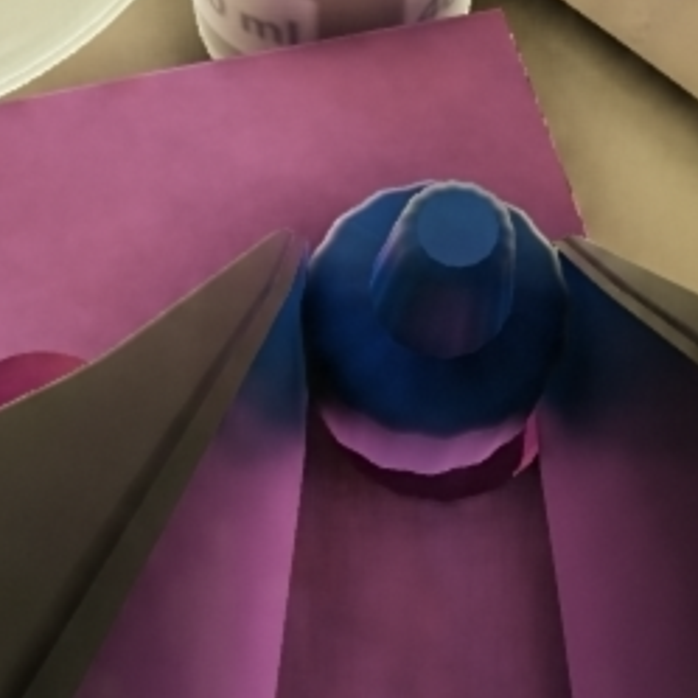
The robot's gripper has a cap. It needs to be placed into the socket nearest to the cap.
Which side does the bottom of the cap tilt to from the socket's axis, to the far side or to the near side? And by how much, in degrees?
4° to the far side

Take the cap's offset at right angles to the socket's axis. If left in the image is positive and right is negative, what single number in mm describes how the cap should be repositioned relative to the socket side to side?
-2 mm

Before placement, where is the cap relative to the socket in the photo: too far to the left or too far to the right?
It's too far to the left.

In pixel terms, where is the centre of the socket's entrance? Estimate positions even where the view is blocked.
(439, 384)

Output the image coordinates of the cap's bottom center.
(424, 351)

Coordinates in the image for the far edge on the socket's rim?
(468, 277)

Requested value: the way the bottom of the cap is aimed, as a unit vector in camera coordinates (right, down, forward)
[0.01, 0.46, 0.89]

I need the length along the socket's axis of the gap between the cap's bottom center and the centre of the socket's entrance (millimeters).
9

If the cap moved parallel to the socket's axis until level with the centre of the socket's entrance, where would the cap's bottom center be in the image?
(417, 381)
